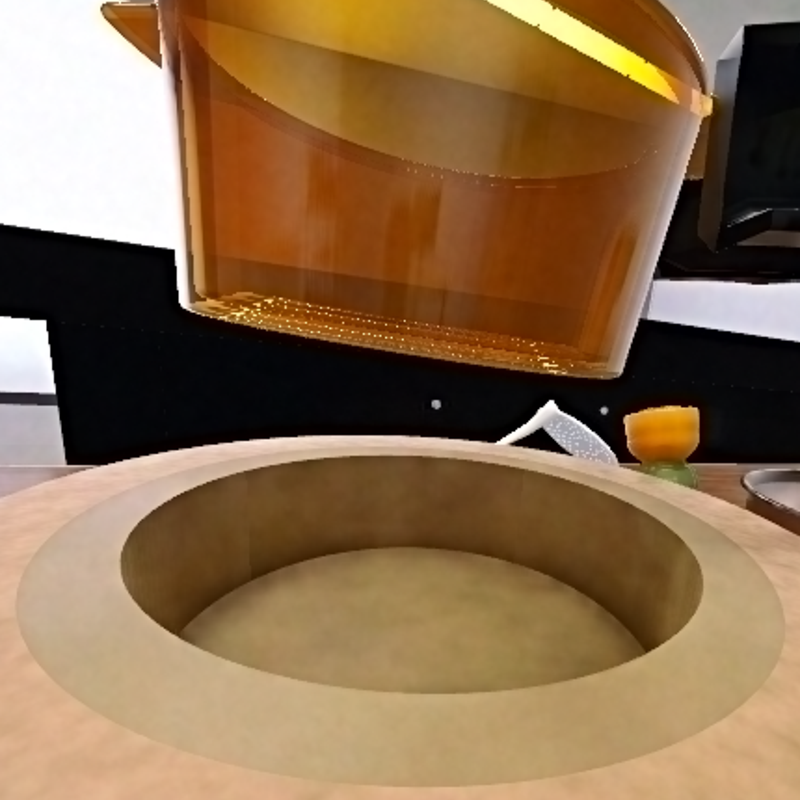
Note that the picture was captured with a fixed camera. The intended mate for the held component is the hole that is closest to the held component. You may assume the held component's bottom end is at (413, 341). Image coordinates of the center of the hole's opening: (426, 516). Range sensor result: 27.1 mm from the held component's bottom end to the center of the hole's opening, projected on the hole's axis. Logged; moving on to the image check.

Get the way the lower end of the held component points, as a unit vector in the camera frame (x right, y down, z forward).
[-0.16, 0.95, 0.28]
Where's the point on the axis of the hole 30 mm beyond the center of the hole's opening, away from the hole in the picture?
(438, 326)
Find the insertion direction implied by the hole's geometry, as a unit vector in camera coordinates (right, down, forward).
[-0.08, 0.96, 0.27]
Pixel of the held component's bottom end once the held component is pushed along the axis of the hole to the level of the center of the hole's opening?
(406, 476)
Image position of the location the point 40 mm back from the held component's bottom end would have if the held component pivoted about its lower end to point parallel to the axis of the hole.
(424, 99)
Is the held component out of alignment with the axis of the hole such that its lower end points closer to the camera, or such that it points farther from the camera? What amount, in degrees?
Farther, 1°
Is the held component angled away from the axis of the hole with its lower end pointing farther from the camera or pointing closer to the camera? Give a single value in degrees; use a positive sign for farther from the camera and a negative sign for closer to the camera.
+1
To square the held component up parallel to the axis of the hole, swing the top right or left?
Left
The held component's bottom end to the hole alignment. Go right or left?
Right
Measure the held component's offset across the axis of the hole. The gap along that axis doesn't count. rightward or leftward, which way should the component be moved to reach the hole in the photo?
rightward
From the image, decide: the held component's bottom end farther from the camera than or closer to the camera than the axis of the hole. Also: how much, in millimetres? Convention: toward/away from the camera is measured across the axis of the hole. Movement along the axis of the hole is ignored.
Farther, 23 mm
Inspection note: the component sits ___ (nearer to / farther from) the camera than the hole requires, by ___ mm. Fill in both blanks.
Farther from, 23 mm
